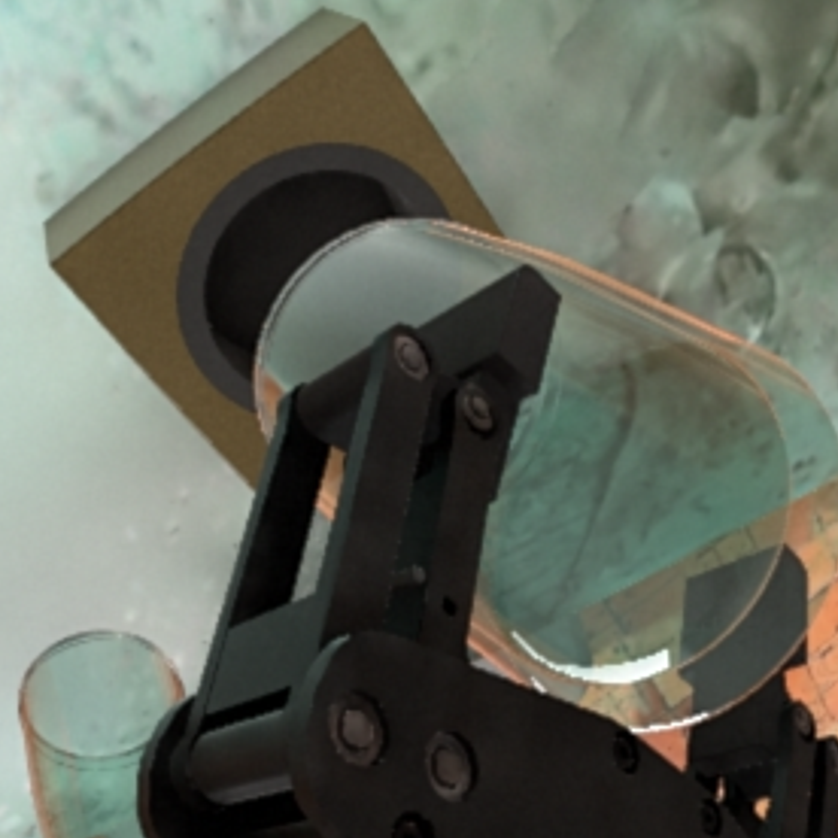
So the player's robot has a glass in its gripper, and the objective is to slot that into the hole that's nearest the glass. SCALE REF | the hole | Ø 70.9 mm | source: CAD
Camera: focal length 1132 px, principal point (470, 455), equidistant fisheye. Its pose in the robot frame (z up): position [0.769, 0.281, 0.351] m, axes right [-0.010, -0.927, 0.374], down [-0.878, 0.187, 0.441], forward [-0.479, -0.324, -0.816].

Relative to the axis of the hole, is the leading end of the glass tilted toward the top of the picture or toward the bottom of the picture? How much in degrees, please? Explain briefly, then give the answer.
Leading end at (406, 373)
50 mm back along its center line: (500, 431)
If it were straight, that would be at (501, 484)
The difference has a component of 50.7 px toward the top of the picture
At about 5.19 px/mm, that's 50.7 / 5.19 = 9.8 mm
Its tail end leans asin(9.8 / 50) = 11° that way, so its leading end points toward the bottom of the picture
=> down, 11°
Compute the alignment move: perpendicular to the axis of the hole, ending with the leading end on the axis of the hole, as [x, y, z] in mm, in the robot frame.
[-15.9, -8.3, 0.0]
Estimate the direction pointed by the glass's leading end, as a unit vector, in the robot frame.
[-0.20, 0.00, -0.98]
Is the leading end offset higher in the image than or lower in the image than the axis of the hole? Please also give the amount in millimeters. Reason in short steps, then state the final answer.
Leading end at (406, 373), hole at (323, 288)
Gap along the axis ≈ 100.4 mm
Pushed straight in, it lands at (292, 240)
Its miss has a component of 51.5 px toward the top of the picture
Scale that way ≈ 3.27 px/mm
Offset = 51.5 / 3.27 = 15.7 mm
=> higher, 15.7 mm
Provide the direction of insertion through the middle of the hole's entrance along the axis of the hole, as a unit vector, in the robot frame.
[0.00, 0.00, -1.00]
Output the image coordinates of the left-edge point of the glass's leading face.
(254, 399)
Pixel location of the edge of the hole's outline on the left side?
(204, 306)
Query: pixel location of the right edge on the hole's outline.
(437, 272)
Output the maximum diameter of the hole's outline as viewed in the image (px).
242 px
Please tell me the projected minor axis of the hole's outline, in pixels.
219 px
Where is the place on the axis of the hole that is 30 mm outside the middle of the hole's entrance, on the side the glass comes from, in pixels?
(352, 322)
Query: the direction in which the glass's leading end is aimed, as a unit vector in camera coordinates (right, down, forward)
[-0.37, -0.26, 0.89]
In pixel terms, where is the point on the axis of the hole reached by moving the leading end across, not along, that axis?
(445, 433)
